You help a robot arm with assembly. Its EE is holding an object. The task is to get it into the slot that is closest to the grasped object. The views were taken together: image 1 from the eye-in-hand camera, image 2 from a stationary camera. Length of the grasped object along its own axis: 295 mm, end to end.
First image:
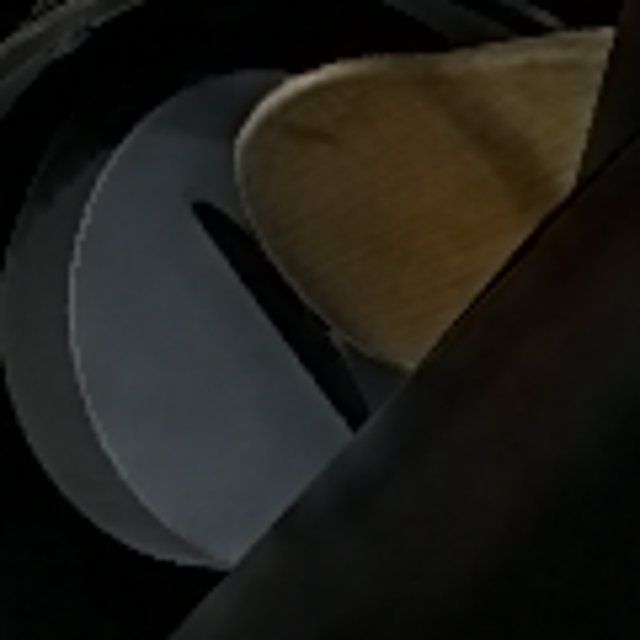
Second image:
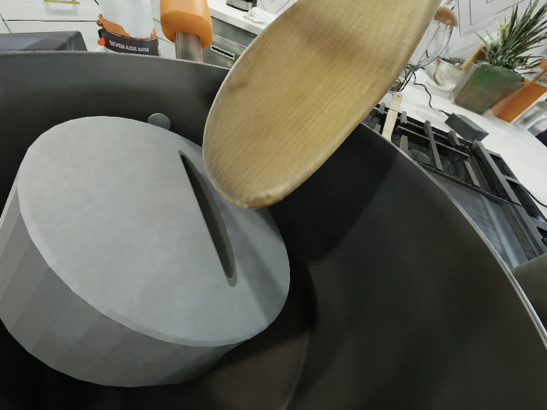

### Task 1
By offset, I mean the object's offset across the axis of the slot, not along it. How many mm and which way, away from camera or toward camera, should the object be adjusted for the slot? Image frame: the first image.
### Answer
2.1 mm away from the camera.
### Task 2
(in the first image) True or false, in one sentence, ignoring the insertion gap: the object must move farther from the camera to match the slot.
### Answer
True, it must move farther from the camera.
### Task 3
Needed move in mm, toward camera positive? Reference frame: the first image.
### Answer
-2.1 mm
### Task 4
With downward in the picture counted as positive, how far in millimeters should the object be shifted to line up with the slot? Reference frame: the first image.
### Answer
+7.8 mm
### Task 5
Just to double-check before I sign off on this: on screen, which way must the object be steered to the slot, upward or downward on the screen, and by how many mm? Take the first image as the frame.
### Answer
Downward, 7.8 mm
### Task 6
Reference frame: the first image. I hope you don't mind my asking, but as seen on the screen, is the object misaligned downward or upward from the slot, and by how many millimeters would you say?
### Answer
Upward, 7.8 mm
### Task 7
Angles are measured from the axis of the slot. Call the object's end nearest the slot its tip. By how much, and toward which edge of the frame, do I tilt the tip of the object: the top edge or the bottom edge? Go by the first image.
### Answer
8° toward the top edge
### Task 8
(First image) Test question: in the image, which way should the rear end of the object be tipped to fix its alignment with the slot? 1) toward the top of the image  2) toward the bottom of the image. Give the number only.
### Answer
2
